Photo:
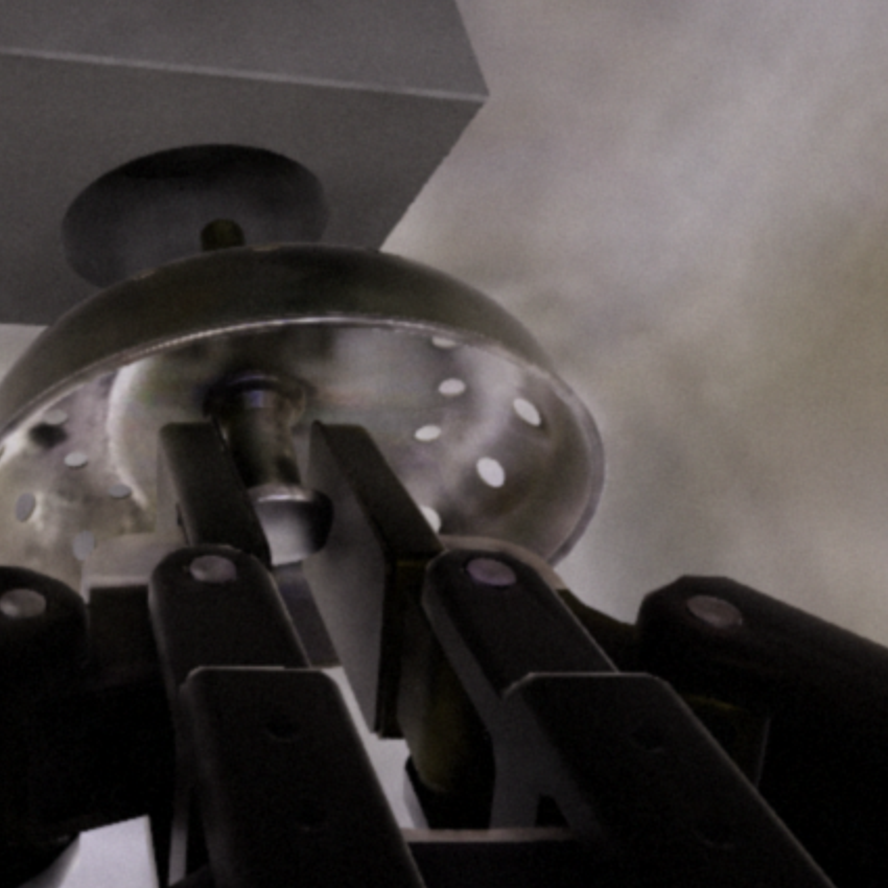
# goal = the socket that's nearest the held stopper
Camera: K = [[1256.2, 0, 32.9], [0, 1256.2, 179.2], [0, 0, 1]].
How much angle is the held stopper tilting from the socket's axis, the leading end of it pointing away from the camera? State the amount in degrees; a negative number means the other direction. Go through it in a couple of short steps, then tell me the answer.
If it were straight, the held stopper would be seen about 56° from end-on
It's seen about 46° from end-on
Its back end leans 56 - 46 = 10° towards the camera, so its leading end points away from the camera
So: 10
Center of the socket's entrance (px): (193, 229)
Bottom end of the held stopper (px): (220, 230)
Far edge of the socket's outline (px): (206, 299)
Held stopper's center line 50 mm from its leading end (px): (272, 515)
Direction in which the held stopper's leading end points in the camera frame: [-0.02, -0.68, 0.73]
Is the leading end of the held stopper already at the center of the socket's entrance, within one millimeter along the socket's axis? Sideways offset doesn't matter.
Yes
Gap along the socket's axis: 0.7 mm
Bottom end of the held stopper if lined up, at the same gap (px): (194, 233)
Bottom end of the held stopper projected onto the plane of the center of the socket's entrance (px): (219, 226)
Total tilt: 10°
